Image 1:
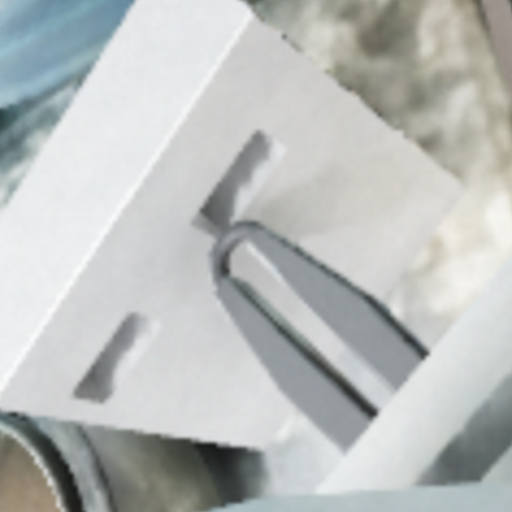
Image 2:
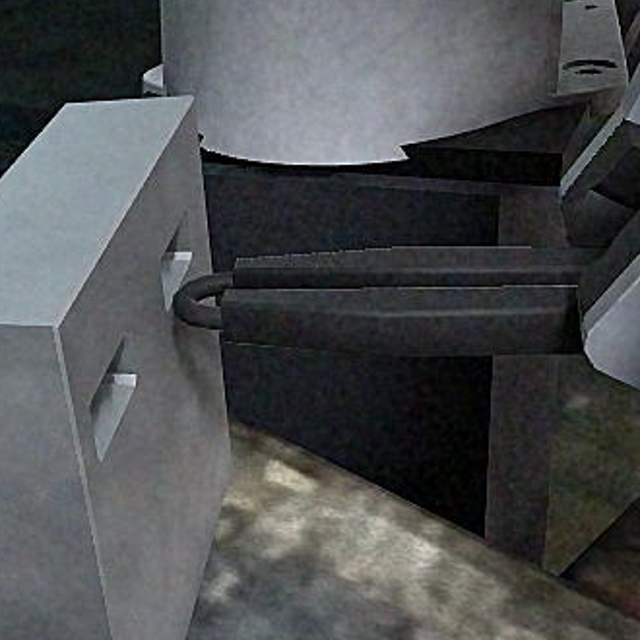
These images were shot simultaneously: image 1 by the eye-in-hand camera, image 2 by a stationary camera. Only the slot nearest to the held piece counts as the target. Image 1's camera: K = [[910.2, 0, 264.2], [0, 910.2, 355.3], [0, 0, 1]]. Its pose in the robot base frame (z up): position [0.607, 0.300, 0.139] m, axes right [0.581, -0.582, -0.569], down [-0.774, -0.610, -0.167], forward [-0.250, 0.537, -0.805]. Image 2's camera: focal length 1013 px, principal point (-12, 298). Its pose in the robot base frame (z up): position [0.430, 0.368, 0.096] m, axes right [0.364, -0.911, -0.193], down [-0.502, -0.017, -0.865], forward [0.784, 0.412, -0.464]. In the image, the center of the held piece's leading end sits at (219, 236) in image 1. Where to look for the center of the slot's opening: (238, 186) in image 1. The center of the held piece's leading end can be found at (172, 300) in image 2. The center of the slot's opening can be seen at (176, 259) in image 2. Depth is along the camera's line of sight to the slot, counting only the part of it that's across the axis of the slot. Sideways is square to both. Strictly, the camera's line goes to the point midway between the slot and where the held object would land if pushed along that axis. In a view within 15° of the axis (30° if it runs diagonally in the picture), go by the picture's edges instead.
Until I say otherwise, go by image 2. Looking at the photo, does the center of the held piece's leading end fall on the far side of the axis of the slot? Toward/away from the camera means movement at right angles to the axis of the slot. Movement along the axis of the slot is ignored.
No
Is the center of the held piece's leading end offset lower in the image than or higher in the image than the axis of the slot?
Lower
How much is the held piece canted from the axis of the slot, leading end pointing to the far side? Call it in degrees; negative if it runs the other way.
+0.7
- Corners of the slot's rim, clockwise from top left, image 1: (256, 127), (288, 148), (222, 240), (188, 225)
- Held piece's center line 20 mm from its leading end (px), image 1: (281, 297)
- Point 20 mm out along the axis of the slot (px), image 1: (304, 245)
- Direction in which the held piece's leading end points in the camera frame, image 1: [-0.57, -0.61, 0.56]
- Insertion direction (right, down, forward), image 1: [-0.58, -0.61, 0.54]
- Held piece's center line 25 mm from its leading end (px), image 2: (325, 300)
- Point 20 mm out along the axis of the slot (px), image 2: (293, 260)
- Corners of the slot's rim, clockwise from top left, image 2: (186, 207), (192, 257), (166, 315), (159, 262)
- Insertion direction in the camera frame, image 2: [-0.91, -0.02, 0.41]
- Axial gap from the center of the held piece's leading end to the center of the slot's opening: 1.1 mm
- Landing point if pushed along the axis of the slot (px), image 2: (165, 300)
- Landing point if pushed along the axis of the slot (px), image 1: (216, 233)
